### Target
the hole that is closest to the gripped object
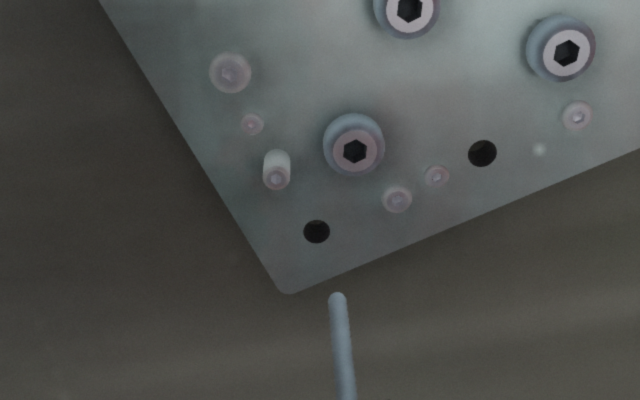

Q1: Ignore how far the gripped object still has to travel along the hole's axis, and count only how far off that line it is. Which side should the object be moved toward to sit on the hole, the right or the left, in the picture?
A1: left
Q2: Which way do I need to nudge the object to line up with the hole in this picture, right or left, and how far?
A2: Left, 3.0 mm
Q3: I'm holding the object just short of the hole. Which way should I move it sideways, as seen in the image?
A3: Left.
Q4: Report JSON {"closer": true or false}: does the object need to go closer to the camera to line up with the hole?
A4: {"closer": false}
